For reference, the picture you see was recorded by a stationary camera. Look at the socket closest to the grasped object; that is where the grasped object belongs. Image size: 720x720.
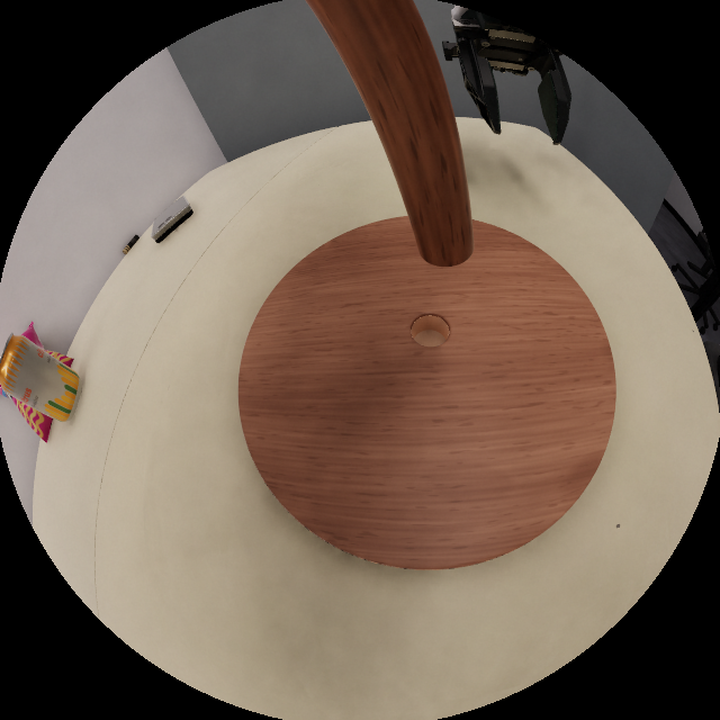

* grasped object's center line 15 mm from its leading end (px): [434, 188]
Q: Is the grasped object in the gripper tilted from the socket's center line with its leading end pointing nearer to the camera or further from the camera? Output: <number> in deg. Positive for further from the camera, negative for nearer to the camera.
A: 4
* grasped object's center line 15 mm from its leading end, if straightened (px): [446, 185]
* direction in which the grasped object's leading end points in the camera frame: [0.37, 0.40, 0.84]
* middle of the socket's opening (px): [430, 329]
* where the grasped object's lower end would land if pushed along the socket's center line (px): [440, 336]
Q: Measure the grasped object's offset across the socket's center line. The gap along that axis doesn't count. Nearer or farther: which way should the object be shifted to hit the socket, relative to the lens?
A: Farther
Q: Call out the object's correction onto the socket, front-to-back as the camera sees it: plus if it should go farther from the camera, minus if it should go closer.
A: +2 mm
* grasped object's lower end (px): [446, 248]
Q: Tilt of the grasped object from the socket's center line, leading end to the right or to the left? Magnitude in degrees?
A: 8° right
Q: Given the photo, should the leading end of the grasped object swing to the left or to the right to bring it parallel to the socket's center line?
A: left
